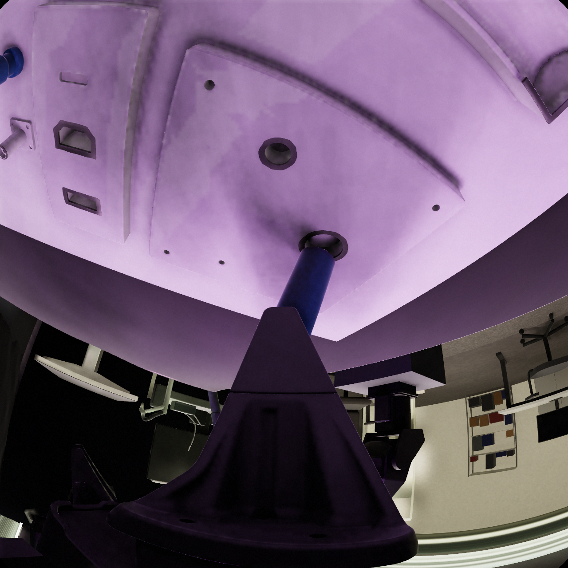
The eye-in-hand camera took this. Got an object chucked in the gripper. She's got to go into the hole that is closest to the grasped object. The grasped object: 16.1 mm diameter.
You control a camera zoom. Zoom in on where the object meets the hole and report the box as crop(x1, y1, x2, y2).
crop(260, 220, 380, 340)
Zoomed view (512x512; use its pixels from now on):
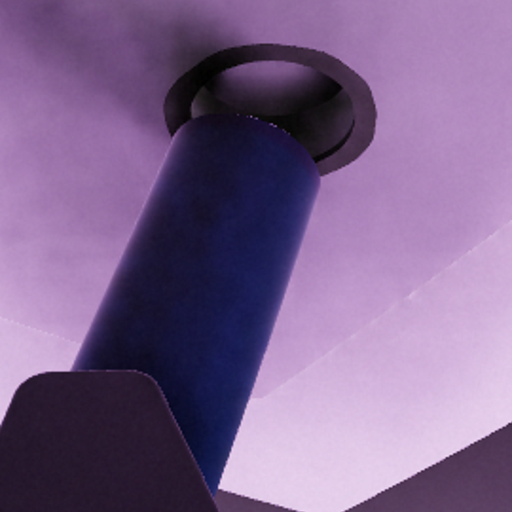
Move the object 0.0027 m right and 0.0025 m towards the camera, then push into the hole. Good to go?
Not yet. Swing the object's back end 14.7 degrees right, pivoting on its leading end. Then make that move, and slide it straight in.
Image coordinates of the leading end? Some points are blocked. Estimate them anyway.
[246, 165]
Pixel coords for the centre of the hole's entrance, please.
[272, 118]
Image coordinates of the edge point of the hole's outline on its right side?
[355, 121]
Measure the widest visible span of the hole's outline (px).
164 px
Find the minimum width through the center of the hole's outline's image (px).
109 px
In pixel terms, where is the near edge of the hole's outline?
[274, 60]
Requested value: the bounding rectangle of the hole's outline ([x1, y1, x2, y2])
[190, 61, 354, 170]
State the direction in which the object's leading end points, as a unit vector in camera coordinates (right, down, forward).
[0.35, -0.78, 0.52]
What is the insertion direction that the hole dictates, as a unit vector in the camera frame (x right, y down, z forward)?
[0.10, -0.83, 0.55]
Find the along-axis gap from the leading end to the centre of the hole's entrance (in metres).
0.0043 m
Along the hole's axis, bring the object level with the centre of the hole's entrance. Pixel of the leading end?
[247, 133]
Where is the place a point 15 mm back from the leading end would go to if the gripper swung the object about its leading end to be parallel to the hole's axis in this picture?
[241, 287]
